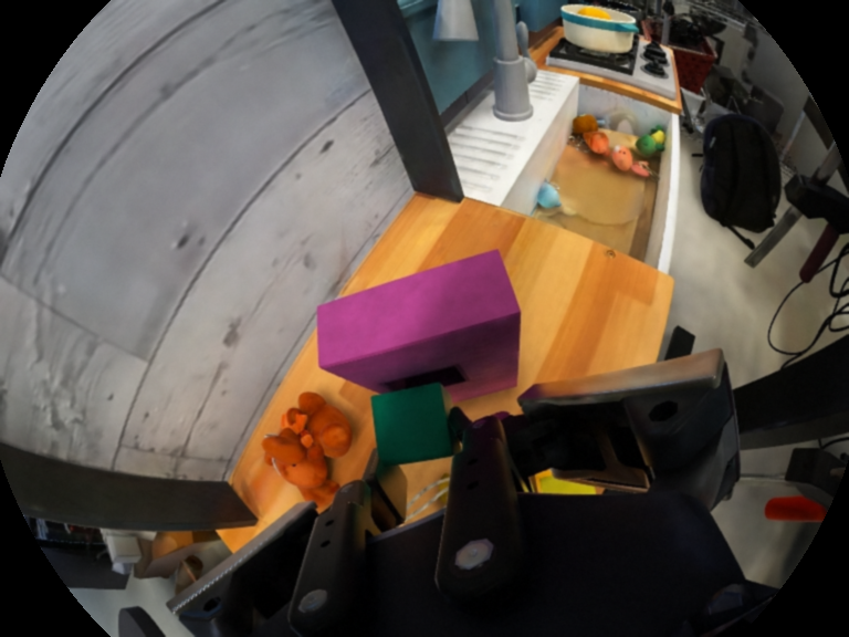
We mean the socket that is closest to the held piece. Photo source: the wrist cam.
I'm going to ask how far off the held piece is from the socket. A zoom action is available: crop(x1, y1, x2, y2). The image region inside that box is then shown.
crop(290, 320, 510, 540)
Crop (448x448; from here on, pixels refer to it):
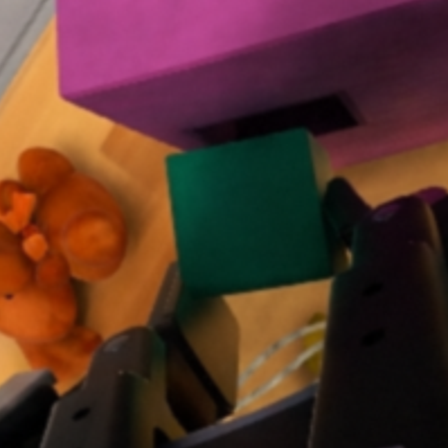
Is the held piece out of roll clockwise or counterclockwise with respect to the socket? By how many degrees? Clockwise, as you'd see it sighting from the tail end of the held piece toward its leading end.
Clockwise, 3°
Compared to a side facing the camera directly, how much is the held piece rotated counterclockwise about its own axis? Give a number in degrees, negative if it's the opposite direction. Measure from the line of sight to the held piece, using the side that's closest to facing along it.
14
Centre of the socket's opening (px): [281, 128]
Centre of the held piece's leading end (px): [252, 154]
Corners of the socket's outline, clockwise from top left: [190, 130], [336, 94], [359, 124], [239, 153]
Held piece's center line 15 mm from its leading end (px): [263, 222]
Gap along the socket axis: 4.8 mm
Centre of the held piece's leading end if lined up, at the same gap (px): [285, 149]
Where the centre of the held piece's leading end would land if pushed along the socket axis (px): [248, 133]
